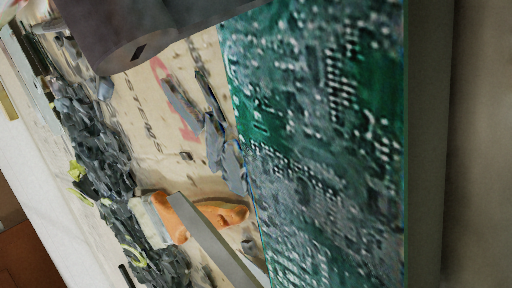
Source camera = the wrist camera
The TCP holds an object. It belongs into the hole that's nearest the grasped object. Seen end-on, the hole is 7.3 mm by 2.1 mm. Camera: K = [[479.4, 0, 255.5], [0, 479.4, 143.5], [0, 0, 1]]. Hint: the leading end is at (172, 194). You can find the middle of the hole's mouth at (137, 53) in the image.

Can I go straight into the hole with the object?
Not yet. Swing the object's rear end 9° to the left and 8° toward the viewer, pivoting on its leading end. Roll it 16° anticlockwise, as seen from its rear end. Move the object 7.7 mm to the right and 7.4 mm toward the viewer. Then slide it straight in.
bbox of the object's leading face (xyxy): [165, 190, 180, 198]
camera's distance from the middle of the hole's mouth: 9.5 cm
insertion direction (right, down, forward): [-0.49, -0.87, -0.02]
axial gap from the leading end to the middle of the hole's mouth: 26.6 mm
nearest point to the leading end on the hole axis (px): (207, 175)
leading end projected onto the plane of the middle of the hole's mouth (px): (107, 79)
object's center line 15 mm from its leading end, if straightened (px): (209, 258)
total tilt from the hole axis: 12°
